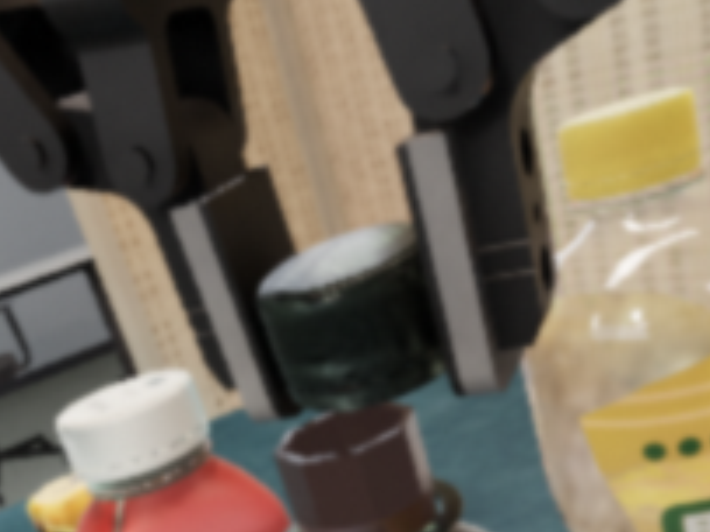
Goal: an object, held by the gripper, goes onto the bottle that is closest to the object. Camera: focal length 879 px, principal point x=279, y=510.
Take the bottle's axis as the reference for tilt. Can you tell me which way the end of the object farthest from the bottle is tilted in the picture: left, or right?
Left
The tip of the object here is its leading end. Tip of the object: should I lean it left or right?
Left.
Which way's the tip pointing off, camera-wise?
Away from the camera.
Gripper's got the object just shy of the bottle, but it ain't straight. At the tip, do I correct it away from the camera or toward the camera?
Toward
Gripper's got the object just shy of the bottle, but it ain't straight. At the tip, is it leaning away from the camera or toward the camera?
Away
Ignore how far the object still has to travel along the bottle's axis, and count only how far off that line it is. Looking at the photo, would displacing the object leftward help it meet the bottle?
Yes
